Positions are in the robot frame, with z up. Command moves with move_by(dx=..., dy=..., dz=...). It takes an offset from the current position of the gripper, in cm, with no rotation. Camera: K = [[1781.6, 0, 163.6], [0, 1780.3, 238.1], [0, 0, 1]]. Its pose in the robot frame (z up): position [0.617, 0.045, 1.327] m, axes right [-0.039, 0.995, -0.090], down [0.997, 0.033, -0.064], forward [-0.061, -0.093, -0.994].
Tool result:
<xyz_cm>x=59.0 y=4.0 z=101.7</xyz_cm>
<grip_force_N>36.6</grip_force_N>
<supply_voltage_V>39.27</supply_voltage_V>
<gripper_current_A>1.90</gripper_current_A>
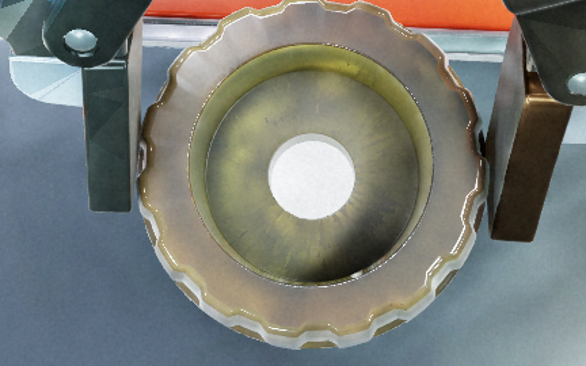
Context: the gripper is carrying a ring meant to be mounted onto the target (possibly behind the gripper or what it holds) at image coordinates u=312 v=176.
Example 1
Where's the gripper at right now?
x=59.0 y=4.0 z=101.7

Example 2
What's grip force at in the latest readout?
36.6 N

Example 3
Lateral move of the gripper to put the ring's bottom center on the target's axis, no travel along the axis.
move_by(dx=-0.2, dy=0.0, dz=0.0)
